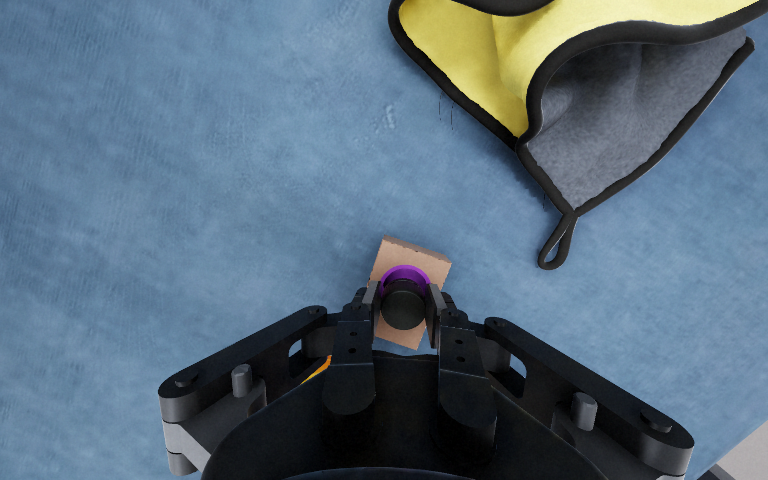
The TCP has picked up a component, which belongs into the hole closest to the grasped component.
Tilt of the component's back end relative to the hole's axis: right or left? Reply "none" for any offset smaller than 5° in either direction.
none
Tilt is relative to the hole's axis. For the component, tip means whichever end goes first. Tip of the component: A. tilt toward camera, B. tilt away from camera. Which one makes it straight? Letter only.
B
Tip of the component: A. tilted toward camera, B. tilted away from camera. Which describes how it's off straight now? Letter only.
A
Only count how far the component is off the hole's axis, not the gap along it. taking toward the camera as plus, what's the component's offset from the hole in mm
-4.3 mm
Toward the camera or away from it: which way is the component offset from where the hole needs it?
Away
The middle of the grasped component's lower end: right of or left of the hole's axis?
left
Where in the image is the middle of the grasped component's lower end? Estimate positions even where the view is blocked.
(402, 297)
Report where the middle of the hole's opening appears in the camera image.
(405, 290)
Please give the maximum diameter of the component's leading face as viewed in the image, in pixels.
42
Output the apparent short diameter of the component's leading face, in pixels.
38
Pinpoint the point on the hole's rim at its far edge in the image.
(406, 311)
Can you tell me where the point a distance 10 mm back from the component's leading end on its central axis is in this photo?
(403, 305)
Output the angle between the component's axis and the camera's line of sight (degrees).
28
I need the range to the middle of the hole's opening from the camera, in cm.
16.9 cm
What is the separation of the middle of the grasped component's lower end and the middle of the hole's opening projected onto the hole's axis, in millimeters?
1.9
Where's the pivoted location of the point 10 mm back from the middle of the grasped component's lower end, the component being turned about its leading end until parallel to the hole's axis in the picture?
(403, 303)
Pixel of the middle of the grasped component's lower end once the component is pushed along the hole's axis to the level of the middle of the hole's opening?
(402, 296)
